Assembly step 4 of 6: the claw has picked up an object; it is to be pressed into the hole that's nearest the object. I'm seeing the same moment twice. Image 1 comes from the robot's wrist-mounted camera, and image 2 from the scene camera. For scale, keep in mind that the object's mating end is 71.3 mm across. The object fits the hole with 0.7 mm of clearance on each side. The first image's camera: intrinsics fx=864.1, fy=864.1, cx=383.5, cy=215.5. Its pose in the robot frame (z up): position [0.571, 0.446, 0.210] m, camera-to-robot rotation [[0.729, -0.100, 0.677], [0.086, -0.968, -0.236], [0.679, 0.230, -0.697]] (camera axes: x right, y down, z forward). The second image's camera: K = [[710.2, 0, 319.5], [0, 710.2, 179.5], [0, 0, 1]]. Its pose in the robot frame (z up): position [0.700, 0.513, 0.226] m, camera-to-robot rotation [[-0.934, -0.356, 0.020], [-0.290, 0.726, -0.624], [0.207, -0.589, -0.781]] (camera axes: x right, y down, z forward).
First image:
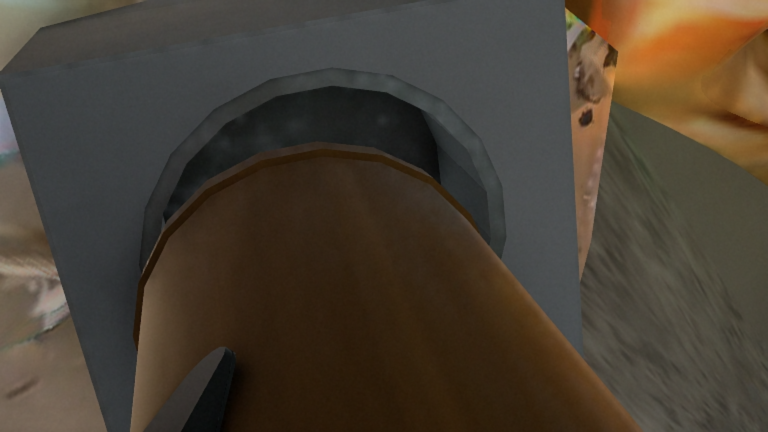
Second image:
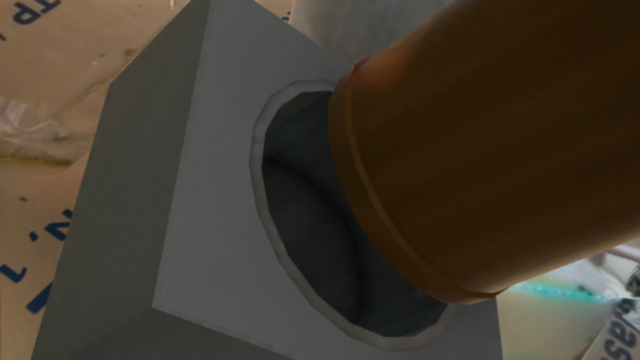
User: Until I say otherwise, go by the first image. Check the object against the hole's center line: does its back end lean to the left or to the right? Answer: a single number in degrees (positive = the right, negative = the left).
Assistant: -1.2
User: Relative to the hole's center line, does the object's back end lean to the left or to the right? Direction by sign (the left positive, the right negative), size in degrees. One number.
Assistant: +1.2
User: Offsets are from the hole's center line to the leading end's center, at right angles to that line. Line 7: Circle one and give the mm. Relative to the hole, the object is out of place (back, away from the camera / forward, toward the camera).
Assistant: Back, away from the camera, 3.9 mm
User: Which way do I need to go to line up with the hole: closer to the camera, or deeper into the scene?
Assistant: Closer to the camera.
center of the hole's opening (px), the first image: (331, 250)
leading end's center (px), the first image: (316, 304)
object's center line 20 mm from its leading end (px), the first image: (331, 353)
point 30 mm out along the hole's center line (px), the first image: (358, 312)
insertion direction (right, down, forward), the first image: [-0.23, -0.35, 0.91]
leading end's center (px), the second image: (419, 180)
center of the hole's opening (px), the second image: (368, 206)
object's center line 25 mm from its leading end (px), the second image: (496, 139)
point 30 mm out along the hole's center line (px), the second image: (454, 159)
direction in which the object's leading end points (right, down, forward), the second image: [-0.68, 0.41, 0.61]
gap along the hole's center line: 13.3 mm
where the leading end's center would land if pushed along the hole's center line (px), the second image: (384, 200)
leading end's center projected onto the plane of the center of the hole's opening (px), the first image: (307, 278)
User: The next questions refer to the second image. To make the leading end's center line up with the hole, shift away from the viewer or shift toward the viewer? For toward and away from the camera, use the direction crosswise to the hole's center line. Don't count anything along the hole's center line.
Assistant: toward
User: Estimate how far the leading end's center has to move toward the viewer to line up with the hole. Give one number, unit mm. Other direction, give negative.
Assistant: +8.0
